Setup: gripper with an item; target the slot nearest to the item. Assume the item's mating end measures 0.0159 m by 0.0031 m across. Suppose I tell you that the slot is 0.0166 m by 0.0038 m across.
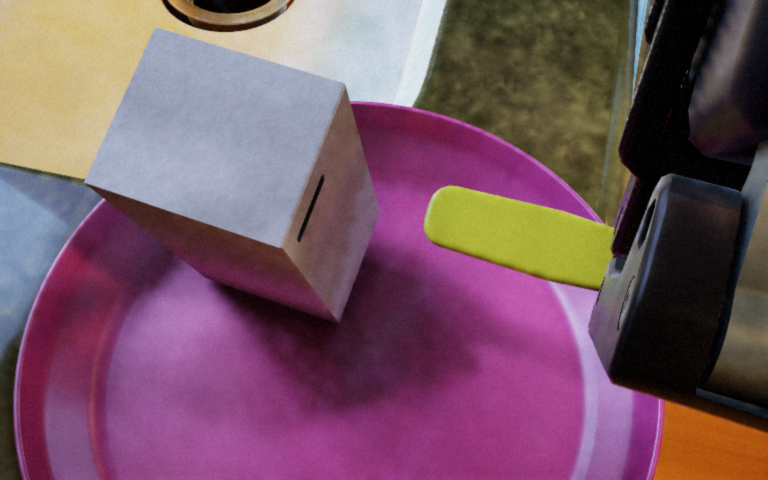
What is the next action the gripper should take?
Shift the item 7.6 mm down in the image and 2.5 mm closer to the camera. Then push it straight in.

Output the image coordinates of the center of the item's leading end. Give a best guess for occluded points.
[427, 210]

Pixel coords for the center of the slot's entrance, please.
[311, 208]

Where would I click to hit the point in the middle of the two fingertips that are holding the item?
[645, 297]

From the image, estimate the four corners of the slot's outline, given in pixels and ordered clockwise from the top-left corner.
[322, 172], [325, 178], [299, 243], [296, 239]

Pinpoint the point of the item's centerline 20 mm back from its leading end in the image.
[513, 234]

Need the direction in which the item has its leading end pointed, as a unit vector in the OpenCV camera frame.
[-0.95, -0.28, 0.16]

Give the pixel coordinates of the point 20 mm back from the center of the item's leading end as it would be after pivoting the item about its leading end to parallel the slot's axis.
[512, 237]

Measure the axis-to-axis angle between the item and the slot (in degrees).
2
